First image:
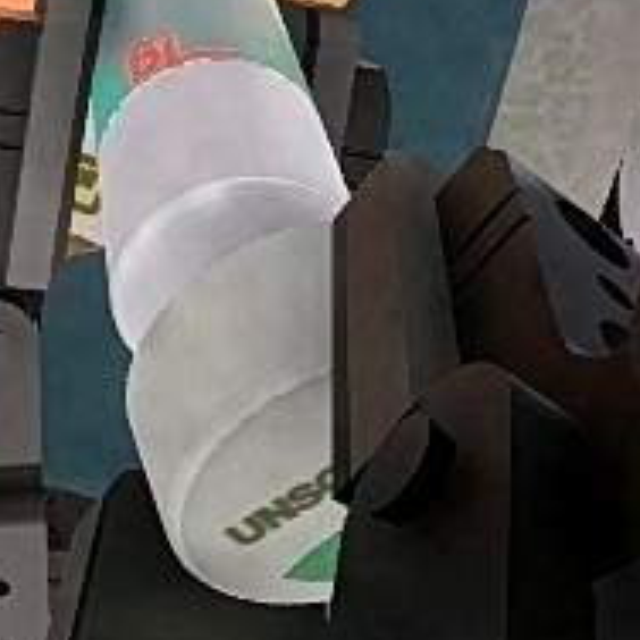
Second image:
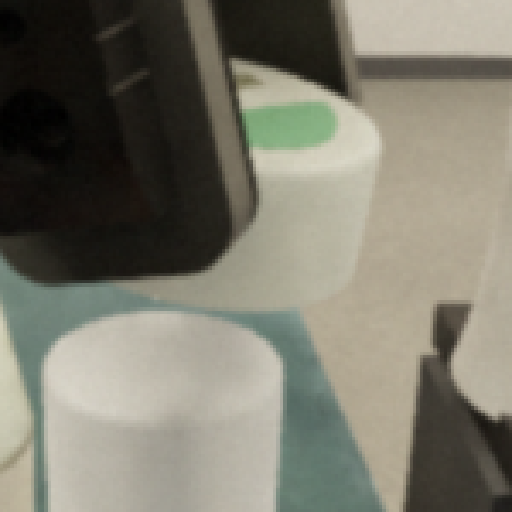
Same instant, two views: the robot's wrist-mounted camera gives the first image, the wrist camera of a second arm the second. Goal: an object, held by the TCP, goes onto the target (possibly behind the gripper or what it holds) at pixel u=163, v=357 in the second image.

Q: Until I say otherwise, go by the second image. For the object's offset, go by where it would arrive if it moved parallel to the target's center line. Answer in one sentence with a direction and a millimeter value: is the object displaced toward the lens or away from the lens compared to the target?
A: It is displaced 3 mm away from the lens.
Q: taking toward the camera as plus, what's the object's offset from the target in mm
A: -3 mm
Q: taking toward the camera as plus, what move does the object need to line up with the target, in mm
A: +3 mm
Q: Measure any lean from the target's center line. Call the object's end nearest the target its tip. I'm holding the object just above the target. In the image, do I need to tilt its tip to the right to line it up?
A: Yes
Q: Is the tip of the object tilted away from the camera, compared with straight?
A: Yes
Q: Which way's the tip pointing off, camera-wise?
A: Away from the camera.
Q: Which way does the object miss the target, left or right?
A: right
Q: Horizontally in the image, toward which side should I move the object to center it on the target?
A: The left.
